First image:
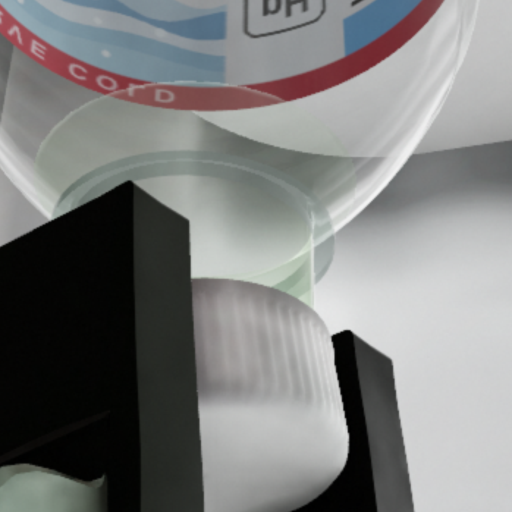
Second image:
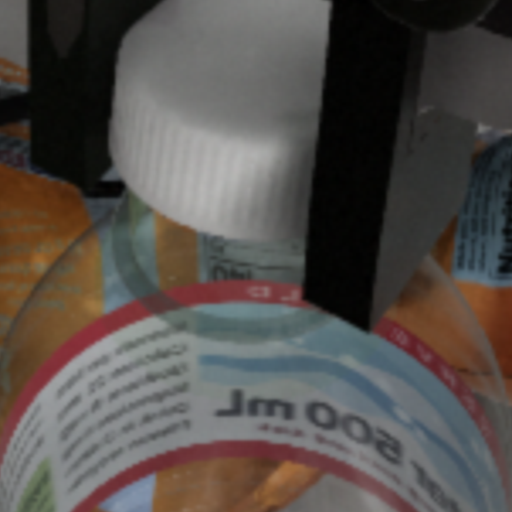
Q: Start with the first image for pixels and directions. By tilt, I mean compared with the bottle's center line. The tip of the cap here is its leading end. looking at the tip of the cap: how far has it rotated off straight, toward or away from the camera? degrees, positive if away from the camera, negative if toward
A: +4°

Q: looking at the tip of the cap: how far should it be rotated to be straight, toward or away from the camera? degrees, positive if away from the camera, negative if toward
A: -4°

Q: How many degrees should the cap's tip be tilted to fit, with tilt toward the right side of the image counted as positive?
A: 8°

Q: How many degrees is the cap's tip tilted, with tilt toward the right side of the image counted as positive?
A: -8°
